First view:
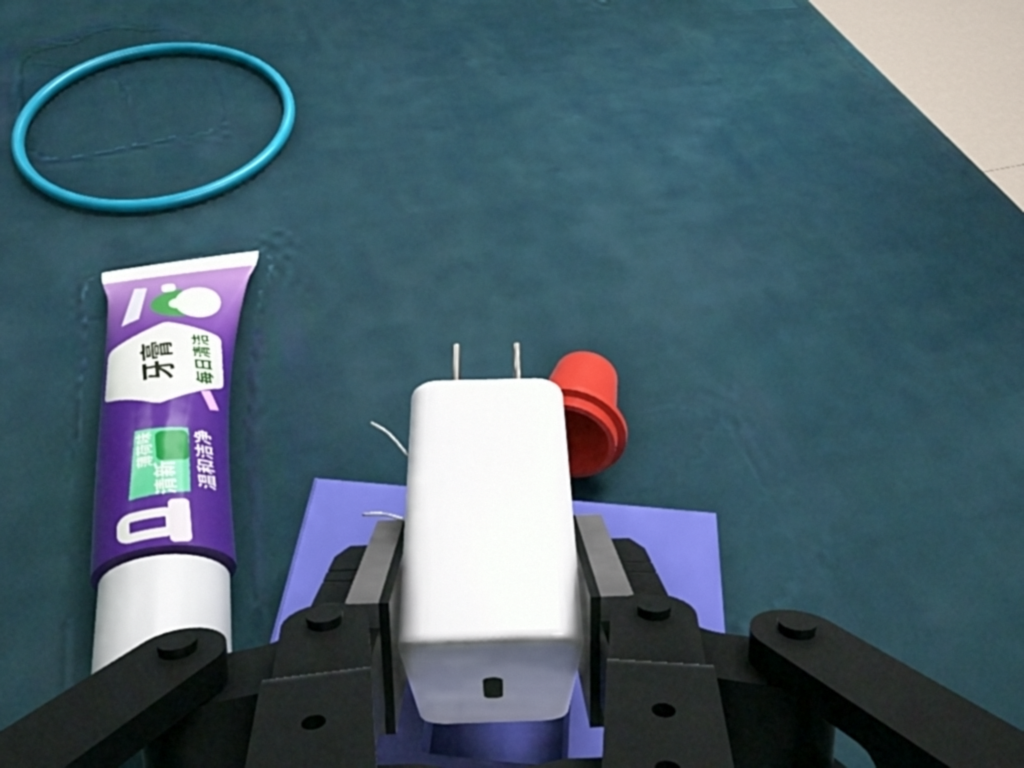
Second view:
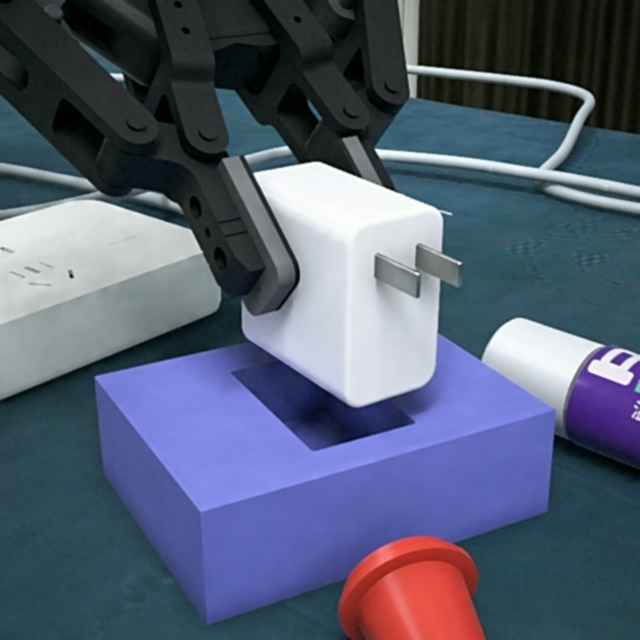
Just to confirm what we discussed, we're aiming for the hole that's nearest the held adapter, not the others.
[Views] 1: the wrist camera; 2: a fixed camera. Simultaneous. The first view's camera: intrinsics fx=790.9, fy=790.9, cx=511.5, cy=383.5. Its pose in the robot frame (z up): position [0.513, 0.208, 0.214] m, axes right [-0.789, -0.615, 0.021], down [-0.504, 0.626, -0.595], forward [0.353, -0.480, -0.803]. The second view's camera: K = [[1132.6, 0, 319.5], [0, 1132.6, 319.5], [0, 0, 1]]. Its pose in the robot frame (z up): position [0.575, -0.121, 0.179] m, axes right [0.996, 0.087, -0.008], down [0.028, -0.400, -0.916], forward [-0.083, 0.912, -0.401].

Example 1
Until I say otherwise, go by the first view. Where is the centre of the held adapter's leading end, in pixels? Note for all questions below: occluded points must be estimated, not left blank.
(492,603)
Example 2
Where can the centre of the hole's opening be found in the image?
(504,637)
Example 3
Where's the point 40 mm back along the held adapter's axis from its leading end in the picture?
(489,519)
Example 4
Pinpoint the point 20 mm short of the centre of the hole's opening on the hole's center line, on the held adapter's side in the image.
(506,605)
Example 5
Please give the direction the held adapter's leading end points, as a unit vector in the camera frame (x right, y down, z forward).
[-0.01, 0.60, 0.80]
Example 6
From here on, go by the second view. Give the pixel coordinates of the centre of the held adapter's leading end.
(335,363)
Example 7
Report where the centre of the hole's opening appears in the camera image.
(318,396)
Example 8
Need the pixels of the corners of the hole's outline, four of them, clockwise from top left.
(229,371), (324,349), (417,423), (312,451)
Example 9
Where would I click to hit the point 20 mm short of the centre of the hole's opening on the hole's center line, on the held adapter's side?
(318,330)
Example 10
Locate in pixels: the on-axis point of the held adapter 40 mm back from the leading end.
(337,224)
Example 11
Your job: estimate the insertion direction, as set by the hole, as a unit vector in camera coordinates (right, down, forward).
[0.01, 0.92, 0.40]
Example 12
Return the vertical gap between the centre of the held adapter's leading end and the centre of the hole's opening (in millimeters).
11 mm
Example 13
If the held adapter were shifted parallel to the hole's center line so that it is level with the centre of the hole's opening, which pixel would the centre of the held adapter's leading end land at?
(335,398)
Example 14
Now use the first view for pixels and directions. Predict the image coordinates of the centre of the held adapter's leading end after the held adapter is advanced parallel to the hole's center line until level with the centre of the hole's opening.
(492,620)
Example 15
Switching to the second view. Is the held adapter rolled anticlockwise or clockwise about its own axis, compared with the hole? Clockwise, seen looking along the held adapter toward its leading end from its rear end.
Anticlockwise
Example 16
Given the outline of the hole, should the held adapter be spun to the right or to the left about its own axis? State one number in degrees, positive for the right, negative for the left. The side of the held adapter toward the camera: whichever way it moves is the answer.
-6.8
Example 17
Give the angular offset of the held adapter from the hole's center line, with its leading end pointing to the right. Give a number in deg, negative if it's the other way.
-0.9
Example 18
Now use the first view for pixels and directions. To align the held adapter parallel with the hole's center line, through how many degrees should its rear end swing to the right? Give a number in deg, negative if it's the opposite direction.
0.9
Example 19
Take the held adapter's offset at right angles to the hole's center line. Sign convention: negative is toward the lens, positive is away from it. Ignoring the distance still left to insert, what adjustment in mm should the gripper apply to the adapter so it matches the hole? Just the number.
-4
